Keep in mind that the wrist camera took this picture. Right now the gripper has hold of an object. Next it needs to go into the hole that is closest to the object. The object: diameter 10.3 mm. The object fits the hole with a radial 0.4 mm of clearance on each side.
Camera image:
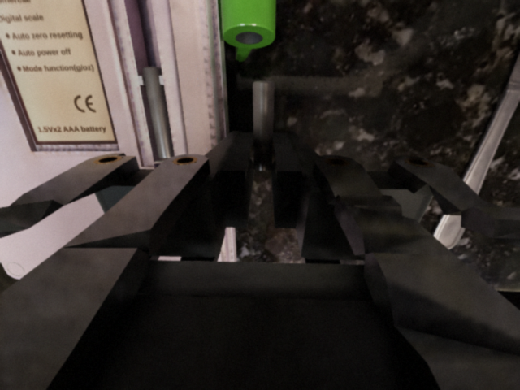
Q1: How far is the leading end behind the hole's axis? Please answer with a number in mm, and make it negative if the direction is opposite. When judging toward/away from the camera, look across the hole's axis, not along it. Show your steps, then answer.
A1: Leading end at (263, 81), hole at (249, 38)
Gap along the axis ≈ 17.7 mm
Pushed straight in, it lands at (263, 36)
Its miss has a component of 1.8 px toward the viewer
Scale that way ≈ 1.01 px/mm
Offset = 1.8 / 1.01 = 1.8 mm
Final answer: -1.8

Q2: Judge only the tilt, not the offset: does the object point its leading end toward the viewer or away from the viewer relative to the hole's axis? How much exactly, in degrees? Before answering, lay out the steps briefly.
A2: If it were straight, the object would be seen about 78° from end-on
It's seen about 85° from end-on
Its rear end leans 85 - 78 = 7° away from the viewer, so its leading end points toward the viewer
Final answer: toward, 7 deg

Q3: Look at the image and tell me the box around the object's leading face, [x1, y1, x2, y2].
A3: [252, 80, 274, 82]

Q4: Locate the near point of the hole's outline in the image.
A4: (248, 32)

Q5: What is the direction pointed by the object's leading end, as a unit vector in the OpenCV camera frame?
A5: [0.00, -0.90, -0.43]

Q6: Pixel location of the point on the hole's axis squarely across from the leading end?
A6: (250, 82)
